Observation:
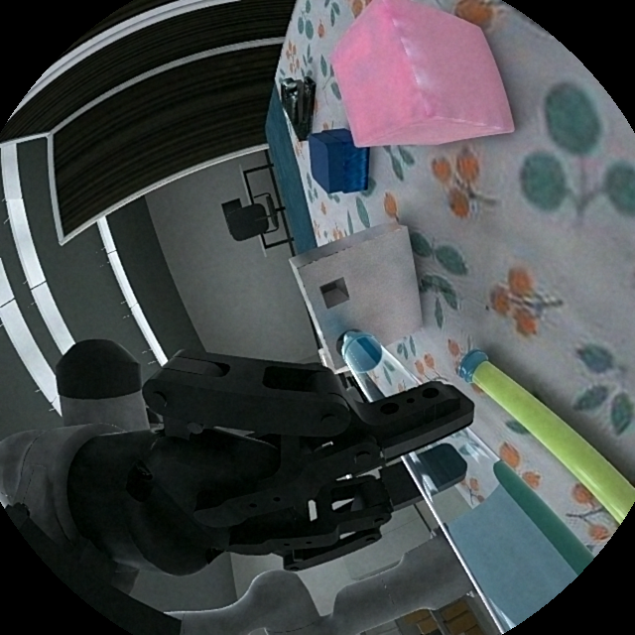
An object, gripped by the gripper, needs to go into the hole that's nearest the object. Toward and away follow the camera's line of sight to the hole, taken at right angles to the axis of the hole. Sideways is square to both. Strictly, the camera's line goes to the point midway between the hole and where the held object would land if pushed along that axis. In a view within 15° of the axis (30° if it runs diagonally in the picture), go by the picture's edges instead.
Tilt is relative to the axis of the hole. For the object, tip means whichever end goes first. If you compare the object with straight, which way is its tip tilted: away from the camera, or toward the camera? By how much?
Away from the camera, 15 degrees
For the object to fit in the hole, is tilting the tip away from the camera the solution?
No
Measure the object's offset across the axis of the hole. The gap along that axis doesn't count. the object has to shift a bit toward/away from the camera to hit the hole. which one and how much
away, 7.9 mm
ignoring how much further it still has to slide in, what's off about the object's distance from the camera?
it's too close
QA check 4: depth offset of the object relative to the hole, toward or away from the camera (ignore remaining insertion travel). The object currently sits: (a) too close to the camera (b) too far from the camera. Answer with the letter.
a
